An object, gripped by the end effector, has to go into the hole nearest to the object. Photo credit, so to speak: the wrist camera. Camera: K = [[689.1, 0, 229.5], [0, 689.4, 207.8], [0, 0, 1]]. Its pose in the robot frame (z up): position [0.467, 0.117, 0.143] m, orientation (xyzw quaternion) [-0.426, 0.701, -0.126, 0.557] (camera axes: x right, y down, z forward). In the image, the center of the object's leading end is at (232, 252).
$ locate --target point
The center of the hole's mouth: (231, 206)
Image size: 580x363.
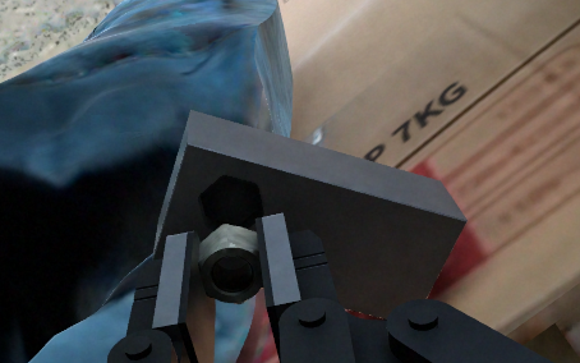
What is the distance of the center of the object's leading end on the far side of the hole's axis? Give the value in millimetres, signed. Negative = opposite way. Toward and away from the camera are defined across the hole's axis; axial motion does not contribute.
-2
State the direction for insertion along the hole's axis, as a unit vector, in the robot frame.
[1.00, 0.00, 0.00]
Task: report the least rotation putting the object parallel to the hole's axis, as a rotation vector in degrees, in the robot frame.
[0, -2, -1]
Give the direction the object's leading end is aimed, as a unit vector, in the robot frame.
[1.00, 0.03, -0.04]
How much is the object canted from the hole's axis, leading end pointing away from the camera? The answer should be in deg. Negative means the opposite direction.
3
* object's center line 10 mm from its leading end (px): (232, 273)
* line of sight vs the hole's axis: 27 degrees
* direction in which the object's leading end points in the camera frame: [-0.01, -0.41, 0.91]
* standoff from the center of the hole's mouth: 28 mm
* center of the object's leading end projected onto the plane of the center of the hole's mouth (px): (230, 200)
